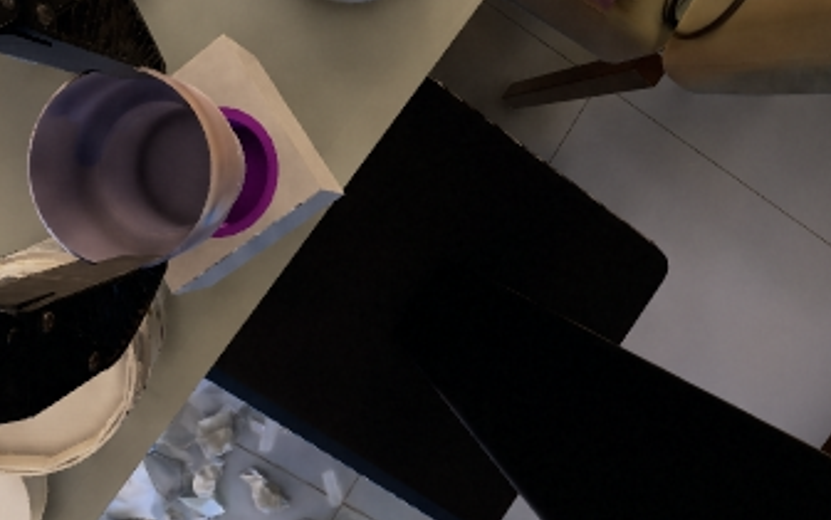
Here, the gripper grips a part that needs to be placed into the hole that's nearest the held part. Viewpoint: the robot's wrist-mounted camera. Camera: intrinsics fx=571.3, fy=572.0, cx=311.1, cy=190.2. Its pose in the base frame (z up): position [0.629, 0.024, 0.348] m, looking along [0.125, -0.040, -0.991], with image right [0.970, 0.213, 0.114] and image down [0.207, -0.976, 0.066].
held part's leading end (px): (191, 167)
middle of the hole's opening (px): (217, 171)
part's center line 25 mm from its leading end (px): (163, 167)
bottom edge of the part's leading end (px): (183, 222)
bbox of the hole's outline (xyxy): [169, 117, 268, 226]
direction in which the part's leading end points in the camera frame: [0.20, -0.05, 0.98]
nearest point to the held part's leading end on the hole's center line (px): (192, 167)
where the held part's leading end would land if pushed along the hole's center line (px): (216, 171)
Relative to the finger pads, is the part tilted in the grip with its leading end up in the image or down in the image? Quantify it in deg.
0°
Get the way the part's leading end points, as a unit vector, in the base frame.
[0.31, 0.05, -0.95]
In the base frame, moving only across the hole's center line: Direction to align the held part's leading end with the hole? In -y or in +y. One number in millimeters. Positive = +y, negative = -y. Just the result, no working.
0.0
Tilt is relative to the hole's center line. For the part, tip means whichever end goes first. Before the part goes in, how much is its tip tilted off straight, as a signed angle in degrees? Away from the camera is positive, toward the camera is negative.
+7°
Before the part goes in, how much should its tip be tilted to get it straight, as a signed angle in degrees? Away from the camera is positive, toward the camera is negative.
-7°
